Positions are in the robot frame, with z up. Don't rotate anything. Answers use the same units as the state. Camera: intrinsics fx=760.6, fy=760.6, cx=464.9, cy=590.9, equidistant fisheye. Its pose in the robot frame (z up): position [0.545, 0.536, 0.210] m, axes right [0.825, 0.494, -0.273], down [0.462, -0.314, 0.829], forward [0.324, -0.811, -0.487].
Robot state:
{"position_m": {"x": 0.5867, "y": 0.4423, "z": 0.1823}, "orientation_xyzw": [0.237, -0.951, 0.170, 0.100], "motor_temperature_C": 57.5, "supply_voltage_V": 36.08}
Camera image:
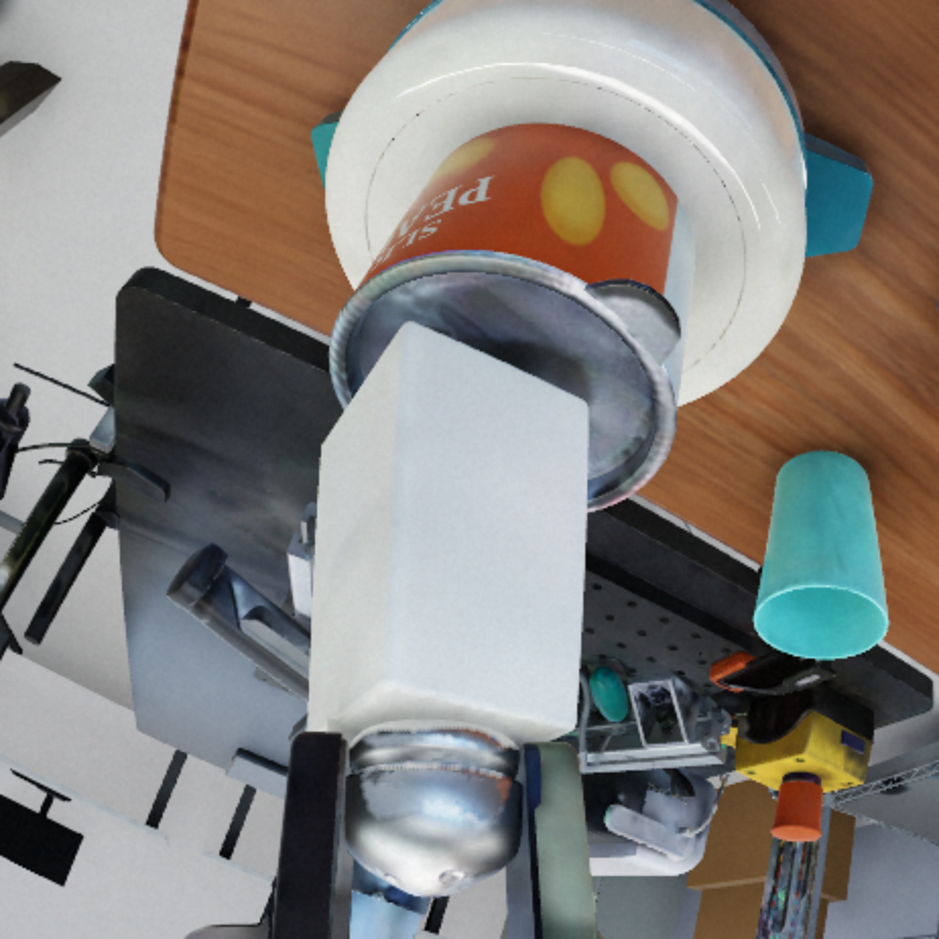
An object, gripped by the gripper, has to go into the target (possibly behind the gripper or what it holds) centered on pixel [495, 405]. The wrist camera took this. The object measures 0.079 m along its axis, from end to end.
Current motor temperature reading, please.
57.5 C
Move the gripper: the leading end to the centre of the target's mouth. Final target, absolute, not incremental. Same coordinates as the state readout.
{"x": 0.5926, "y": 0.4451, "z": 0.1759}
